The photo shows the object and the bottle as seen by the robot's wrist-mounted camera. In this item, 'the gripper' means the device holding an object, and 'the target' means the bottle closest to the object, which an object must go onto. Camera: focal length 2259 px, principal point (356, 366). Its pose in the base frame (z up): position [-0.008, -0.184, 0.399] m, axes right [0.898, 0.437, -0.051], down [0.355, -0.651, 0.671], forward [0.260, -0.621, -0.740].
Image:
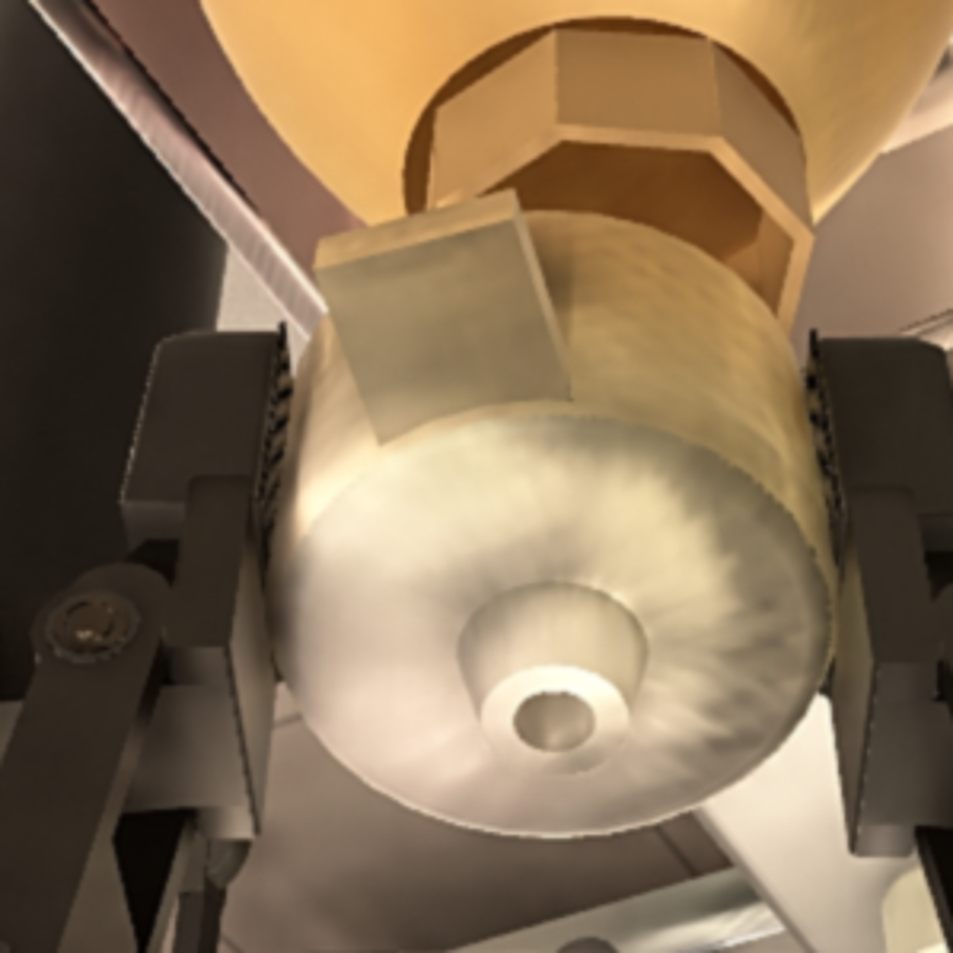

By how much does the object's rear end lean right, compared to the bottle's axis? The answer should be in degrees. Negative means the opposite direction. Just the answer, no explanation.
1
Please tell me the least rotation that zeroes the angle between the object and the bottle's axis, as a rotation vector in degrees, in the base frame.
[7, 3, 0]
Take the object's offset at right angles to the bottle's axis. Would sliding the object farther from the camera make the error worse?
No
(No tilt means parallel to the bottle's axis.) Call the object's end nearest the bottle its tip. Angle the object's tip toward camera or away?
toward
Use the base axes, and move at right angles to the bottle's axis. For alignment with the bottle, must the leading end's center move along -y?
No
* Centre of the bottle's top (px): (612, 282)
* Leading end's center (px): (545, 425)
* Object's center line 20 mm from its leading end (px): (552, 609)
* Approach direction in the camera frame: [0.05, -0.67, 0.74]
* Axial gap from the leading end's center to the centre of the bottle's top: 18 mm
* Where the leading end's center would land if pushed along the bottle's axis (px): (542, 264)
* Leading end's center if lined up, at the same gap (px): (620, 443)
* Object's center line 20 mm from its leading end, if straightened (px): (548, 638)
